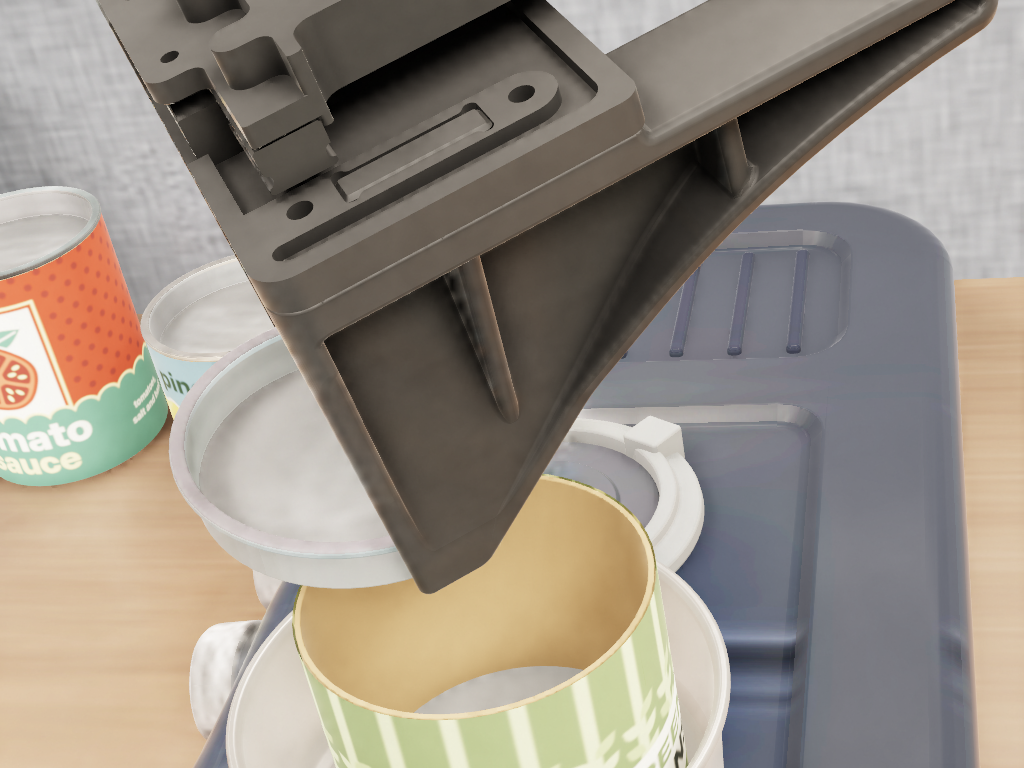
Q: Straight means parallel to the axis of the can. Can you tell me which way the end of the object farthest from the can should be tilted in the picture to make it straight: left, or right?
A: Left

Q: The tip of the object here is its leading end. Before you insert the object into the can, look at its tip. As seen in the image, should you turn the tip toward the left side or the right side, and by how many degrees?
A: The right side, 5 degrees

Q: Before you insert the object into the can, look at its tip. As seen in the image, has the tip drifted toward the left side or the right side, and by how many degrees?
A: The left side, 5 degrees

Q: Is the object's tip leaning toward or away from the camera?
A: It's leaning away from the camera.

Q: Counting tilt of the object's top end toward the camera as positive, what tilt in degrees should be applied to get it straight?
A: -7°

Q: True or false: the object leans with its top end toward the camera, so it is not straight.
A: True

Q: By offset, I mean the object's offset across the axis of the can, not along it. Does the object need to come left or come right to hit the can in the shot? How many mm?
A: Right, 12.8 mm

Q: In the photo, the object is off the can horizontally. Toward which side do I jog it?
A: The right side

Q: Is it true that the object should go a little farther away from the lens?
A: No

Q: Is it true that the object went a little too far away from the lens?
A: Yes

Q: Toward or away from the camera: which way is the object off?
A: Away from the camera
